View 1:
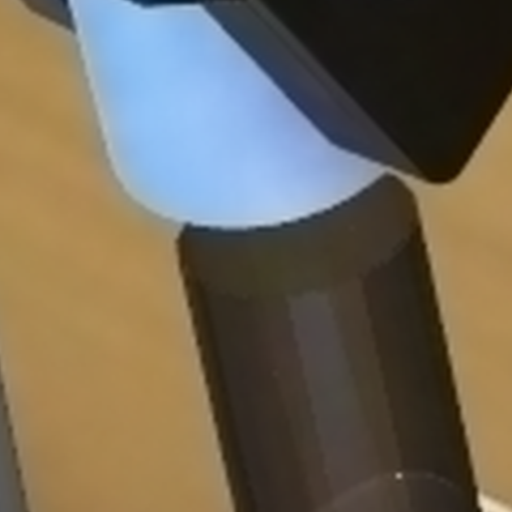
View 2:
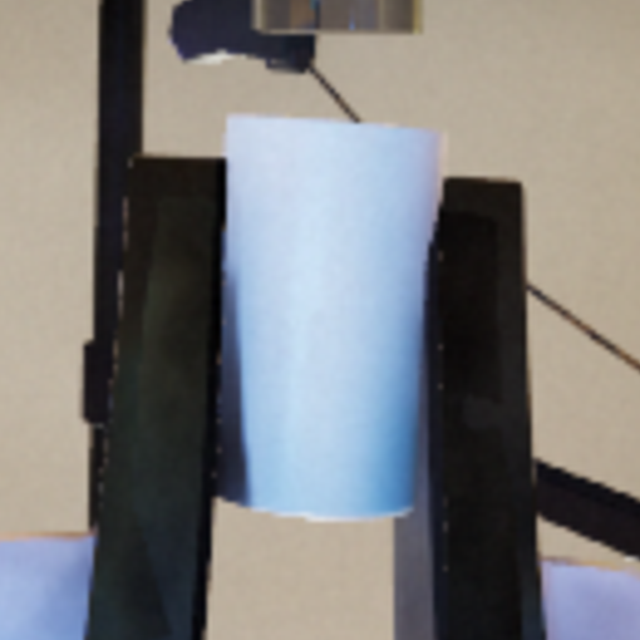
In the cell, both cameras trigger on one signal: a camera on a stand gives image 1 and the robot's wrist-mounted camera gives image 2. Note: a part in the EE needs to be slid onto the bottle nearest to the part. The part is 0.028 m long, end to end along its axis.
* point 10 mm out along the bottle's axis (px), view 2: (338, 161)
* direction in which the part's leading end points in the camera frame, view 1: [0.20, 0.77, 0.60]
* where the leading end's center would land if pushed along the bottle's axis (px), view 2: (338, 32)
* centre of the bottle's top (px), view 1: (296, 227)
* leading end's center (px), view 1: (268, 123)

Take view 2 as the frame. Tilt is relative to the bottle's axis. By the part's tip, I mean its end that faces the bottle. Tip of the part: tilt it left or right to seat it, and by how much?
Left by 3°
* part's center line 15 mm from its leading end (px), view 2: (323, 322)
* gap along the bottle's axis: 7.1 mm
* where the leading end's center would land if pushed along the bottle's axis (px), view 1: (292, 232)

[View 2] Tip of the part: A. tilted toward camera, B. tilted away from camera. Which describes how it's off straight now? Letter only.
B

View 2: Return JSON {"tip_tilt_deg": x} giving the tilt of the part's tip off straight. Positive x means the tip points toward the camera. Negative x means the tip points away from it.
{"tip_tilt_deg": -6}
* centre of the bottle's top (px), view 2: (339, 32)
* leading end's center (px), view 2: (337, 123)
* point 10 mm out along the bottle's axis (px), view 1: (262, 72)
